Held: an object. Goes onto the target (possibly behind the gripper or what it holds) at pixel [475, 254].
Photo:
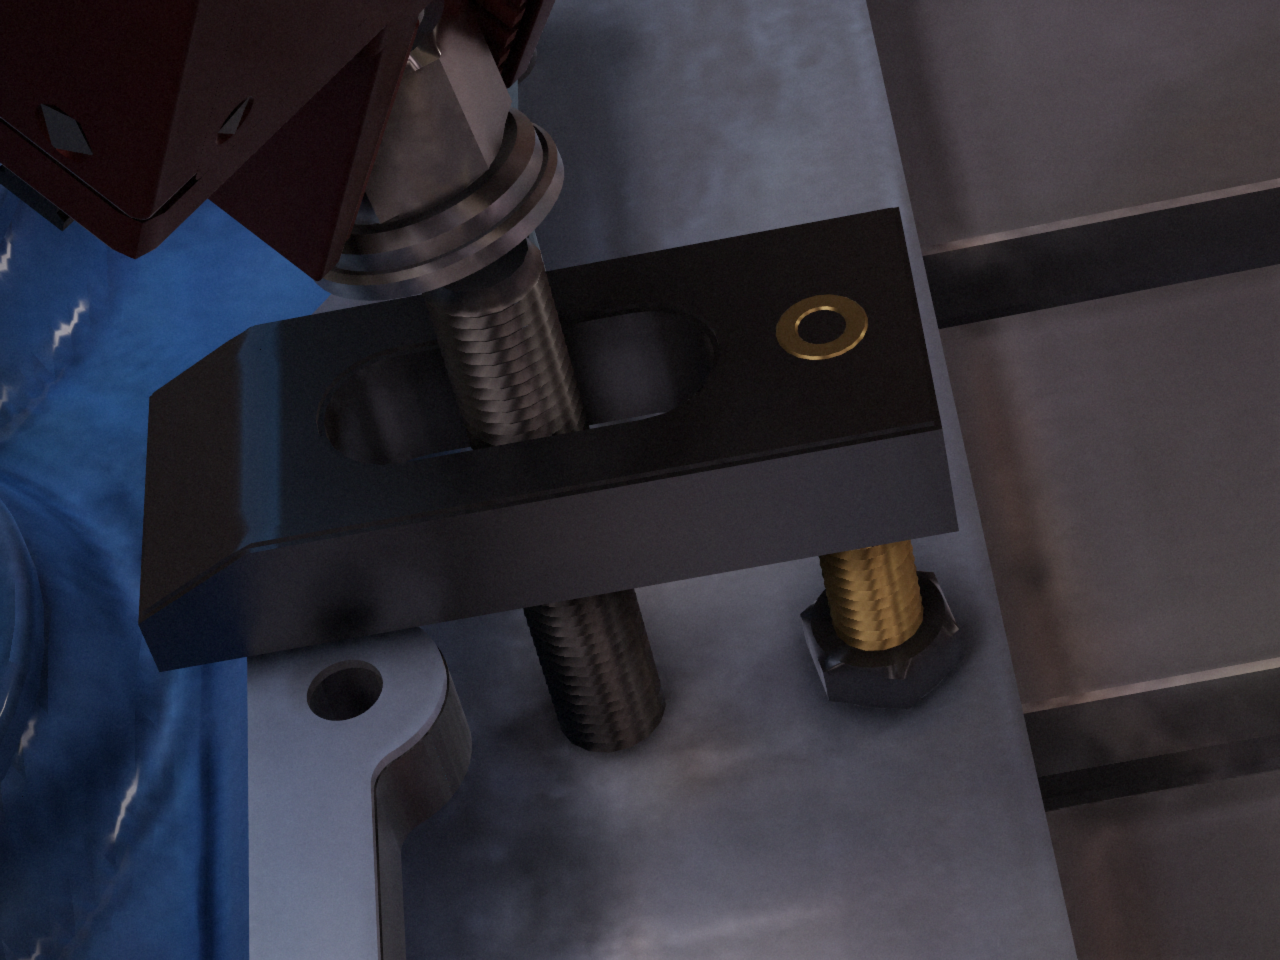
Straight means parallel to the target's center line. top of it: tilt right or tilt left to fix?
right
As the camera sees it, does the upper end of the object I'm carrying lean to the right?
No
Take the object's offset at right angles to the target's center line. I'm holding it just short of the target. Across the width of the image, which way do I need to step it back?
To the right.
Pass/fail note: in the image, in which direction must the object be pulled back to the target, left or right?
Right
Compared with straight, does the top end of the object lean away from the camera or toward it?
away
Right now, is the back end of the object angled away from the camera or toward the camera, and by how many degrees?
Away from the camera, 10 degrees
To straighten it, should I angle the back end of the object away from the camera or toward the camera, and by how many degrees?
Toward the camera, 10 degrees
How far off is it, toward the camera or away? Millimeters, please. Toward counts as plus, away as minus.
+1.1 mm
